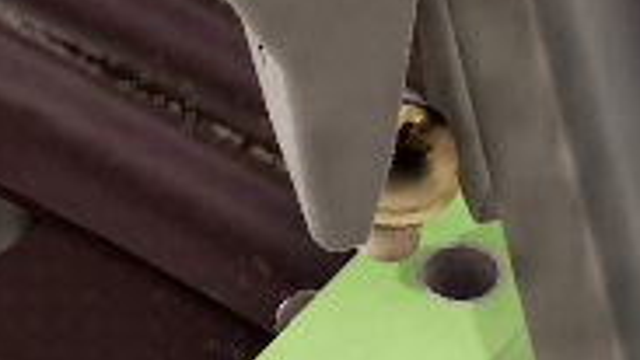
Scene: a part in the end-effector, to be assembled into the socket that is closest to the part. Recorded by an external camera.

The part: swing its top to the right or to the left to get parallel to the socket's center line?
left
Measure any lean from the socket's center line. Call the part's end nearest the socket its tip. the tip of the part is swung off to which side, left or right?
left
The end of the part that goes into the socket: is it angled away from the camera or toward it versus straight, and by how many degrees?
Away from the camera, 9.1°
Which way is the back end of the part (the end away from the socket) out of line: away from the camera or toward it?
Toward it
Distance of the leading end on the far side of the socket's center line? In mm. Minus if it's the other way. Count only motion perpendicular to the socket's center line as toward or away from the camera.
0.5
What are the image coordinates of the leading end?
[386, 240]
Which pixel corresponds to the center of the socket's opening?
[460, 273]
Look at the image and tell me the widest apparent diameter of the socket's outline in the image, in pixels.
76 px
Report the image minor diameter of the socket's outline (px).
54 px
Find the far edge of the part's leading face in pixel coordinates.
[387, 212]
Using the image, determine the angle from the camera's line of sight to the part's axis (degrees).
35.4°
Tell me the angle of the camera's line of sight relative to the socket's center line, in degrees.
44.0°
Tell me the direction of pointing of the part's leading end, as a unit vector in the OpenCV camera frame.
[-0.16, 0.66, 0.74]
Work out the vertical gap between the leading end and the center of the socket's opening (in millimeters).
2.9 mm
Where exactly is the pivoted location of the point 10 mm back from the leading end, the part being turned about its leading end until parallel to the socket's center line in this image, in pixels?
[388, 143]
